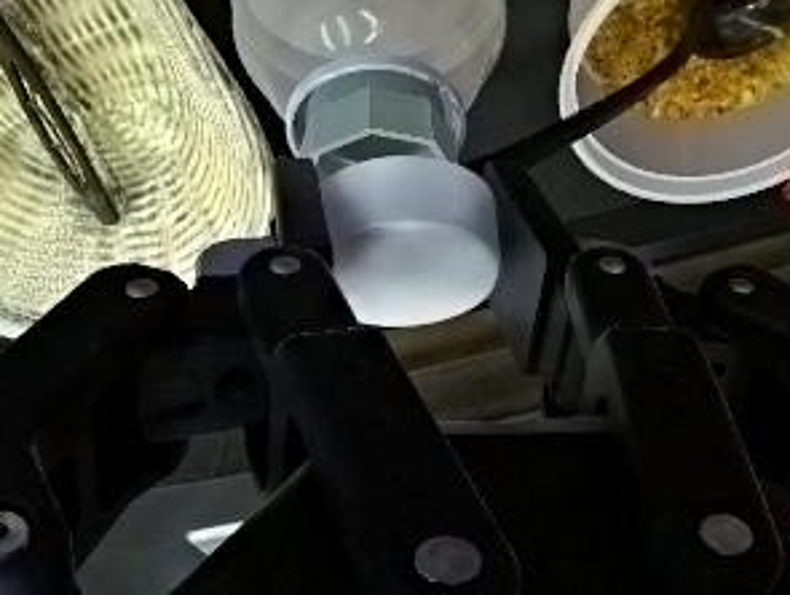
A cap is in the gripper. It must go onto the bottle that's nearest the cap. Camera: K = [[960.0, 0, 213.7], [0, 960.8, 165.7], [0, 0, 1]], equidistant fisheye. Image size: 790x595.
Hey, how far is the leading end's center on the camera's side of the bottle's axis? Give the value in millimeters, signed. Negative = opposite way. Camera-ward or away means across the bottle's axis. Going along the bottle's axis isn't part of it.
-4.1

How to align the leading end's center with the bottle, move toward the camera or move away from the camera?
Toward

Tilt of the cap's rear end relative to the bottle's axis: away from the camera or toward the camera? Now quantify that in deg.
6° away
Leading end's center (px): (400, 214)
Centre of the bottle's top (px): (379, 186)
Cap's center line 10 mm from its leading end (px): (402, 262)
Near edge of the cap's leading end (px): (396, 154)
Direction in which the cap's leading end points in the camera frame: [0.07, -0.79, 0.60]
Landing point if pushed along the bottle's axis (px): (398, 200)
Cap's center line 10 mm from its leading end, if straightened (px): (403, 259)
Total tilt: 6°
